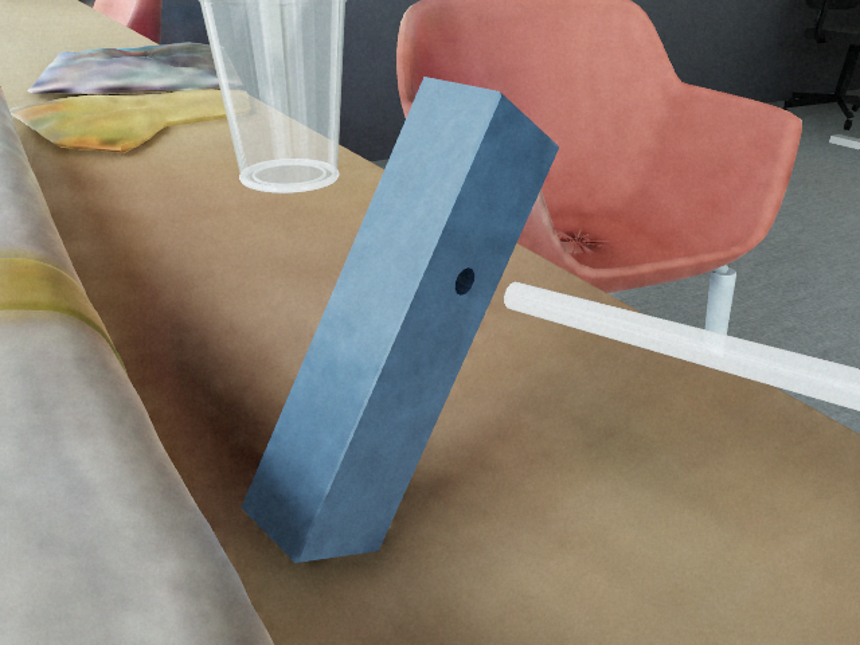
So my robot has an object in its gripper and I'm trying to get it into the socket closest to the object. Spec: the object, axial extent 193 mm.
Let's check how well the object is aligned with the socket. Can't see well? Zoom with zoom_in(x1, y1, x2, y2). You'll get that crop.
zoom_in(420, 190, 640, 410)
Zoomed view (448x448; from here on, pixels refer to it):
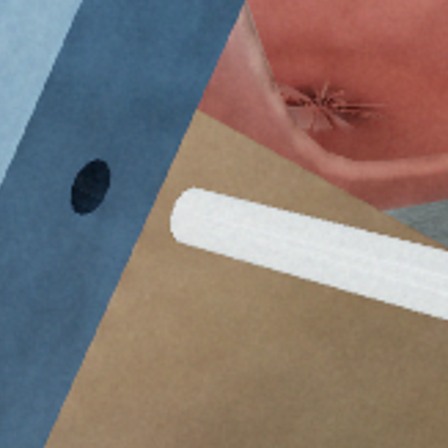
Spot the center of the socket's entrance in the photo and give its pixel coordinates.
(90, 187)
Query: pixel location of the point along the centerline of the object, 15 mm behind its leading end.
(310, 248)
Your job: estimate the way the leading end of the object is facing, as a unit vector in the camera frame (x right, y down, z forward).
[-0.69, -0.24, 0.68]
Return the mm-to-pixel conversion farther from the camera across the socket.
5.3
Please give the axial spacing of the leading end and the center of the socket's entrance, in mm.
14.6
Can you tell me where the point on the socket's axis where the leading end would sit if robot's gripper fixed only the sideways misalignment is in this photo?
(192, 232)
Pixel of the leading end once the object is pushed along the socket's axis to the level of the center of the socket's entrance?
(86, 171)
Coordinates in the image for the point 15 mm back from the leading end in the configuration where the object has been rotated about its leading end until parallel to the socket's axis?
(309, 268)
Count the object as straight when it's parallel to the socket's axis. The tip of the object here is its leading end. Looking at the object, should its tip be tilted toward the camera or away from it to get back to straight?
toward
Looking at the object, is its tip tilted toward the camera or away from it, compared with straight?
away
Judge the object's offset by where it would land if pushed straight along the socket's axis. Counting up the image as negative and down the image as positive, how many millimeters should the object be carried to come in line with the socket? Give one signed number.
+1.5 mm
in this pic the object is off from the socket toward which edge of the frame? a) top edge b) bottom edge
a
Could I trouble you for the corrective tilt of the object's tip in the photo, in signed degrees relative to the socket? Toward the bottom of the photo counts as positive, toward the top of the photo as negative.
-7°
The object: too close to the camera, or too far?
Too close
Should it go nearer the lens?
No
